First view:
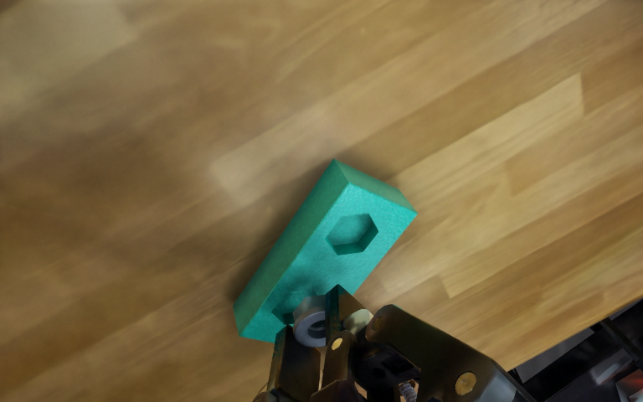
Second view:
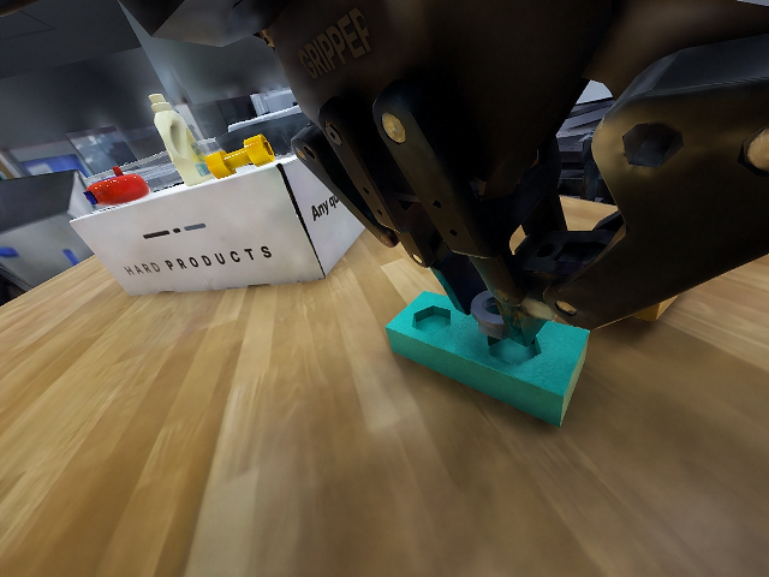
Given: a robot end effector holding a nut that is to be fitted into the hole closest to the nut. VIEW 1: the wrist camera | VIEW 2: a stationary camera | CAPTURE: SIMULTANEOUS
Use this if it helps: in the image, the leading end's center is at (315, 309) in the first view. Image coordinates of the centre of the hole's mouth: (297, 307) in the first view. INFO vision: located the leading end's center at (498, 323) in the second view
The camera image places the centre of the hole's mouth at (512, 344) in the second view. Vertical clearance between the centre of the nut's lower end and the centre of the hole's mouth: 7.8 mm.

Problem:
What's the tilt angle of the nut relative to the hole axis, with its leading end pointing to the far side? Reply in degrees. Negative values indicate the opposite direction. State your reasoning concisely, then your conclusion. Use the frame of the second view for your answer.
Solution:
Leading end at (498, 323)
10 mm back along its center line: (498, 308)
If it were straight, that would be at (497, 307)
The difference has a component of 0.9 px to the near side
At about 1.34 px/mm, that's 0.9 / 1.34 = 0.7 mm
Its tail end leans asin(0.7 / 10) = 4° that way, so its leading end points to the far side
Final answer: 4
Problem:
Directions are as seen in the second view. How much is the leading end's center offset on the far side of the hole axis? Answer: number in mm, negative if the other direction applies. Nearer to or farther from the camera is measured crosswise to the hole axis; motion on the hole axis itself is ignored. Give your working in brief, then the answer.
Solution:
The second view: leading end at (498, 323), hole at (512, 344)
The first view: leading end at (315, 309), hole at (297, 307)
Let g be the gap along the axis, d the offset away from the second view's camera, and s the offset to the right in the second view
s ≈ -6.1 mm
In the second view it looks 9.1 mm out along the axis: 0.72 g + 0.7 d + 0.02 s = 9.1
In the first view it looks 7.2 mm across the axis (right is positive): 0.92 d - 0.39 s = 7.2
Solving: g = 7.7 mm, d = 5.2 mm
Final answer: 5.2
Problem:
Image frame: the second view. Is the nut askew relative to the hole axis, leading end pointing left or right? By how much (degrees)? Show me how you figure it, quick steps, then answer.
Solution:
Leading end at (498, 323)
10 mm back along its center line: (498, 308)
If it were straight, that would be at (497, 307)
The difference has a component of 0.7 px right
At about 2.37 px/mm, that's 0.7 / 2.37 = 0.3 mm
Its tail end leans asin(0.3 / 10) = 2° that way, so its leading end points left
Final answer: left, 2°
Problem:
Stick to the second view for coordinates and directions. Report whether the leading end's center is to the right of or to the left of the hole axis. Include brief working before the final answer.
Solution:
Leading end at (498, 323), hole at (512, 344)
Gap along the axis ≈ 7.8 mm
Pushed straight in, it lands at (498, 336)
Its miss has a component of 14.0 px left
Scale that way ≈ 2.29 px/mm
Offset = 14.0 / 2.29 = 6.1 mm
Final answer: left
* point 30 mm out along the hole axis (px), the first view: (316, 359)
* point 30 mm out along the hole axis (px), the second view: (512, 291)
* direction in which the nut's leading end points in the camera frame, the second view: [0.23, 0.79, 0.57]
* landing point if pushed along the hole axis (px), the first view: (310, 297)
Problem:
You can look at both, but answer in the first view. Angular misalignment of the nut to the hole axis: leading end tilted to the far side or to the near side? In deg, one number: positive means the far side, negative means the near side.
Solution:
0
